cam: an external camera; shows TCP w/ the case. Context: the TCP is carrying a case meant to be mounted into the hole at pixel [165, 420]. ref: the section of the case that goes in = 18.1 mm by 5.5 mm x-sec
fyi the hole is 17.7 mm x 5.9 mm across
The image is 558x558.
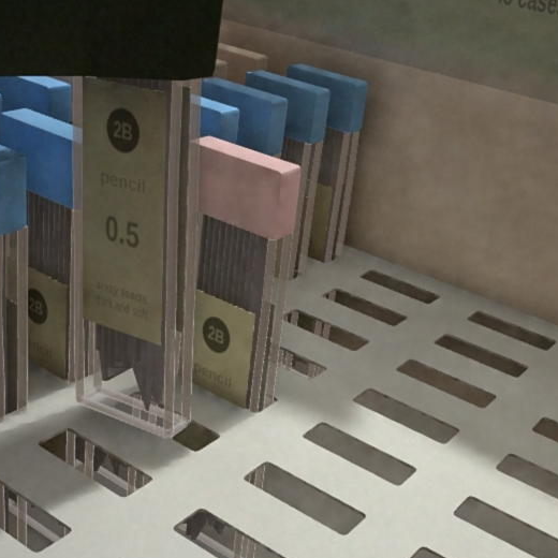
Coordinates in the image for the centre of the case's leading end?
x=132, y=413
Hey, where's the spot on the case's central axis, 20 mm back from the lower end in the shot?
x=133, y=288
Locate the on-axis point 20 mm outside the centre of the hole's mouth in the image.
x=175, y=301
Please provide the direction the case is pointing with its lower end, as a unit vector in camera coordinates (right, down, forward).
[-0.08, 0.96, 0.28]
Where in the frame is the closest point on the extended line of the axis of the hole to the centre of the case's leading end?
x=166, y=407
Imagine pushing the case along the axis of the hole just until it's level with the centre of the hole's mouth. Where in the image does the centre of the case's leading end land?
x=131, y=426
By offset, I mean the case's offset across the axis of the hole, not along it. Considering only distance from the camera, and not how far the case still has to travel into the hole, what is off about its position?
It is too close to the camera
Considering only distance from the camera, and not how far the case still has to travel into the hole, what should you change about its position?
Move it farther from the camera
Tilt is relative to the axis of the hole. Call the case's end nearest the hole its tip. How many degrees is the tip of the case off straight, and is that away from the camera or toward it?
3°, toward the camera
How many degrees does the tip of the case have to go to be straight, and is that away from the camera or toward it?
3°, away from the camera
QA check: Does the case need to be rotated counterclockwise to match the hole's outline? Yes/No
No
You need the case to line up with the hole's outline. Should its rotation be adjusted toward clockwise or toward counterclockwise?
It should be adjusted toward clockwise.
